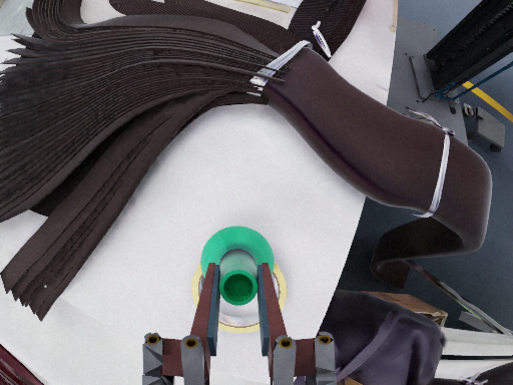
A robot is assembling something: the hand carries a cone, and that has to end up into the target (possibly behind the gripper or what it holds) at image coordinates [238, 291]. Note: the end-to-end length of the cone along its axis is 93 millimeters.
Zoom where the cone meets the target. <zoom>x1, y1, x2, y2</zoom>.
<zoom>120, 140, 330, 350</zoom>
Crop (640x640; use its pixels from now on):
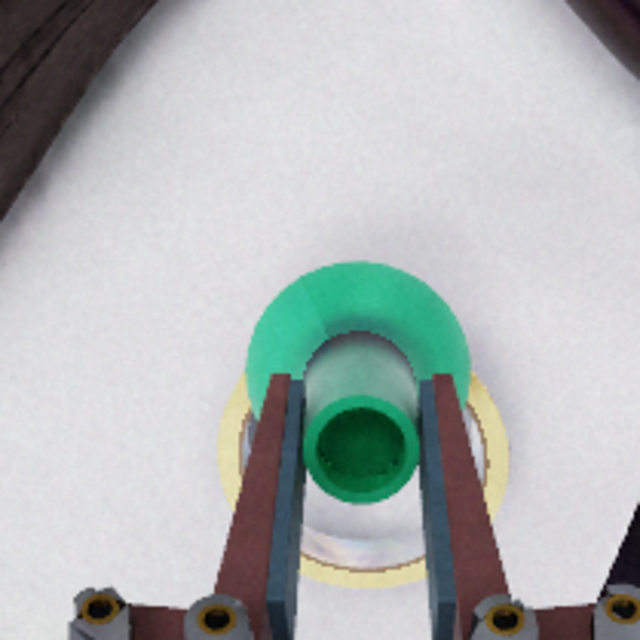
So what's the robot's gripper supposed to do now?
Tilt the cone's tail end 4° left, pivoting on its leading end. Shift the cone 32.2 mm down in the image. Then guide it straight in.
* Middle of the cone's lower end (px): [358, 372]
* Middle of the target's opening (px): [362, 462]
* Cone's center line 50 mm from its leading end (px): [360, 409]
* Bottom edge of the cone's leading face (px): [359, 479]
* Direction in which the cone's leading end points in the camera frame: [-0.08, 0.07, 0.99]
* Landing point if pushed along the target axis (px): [360, 366]
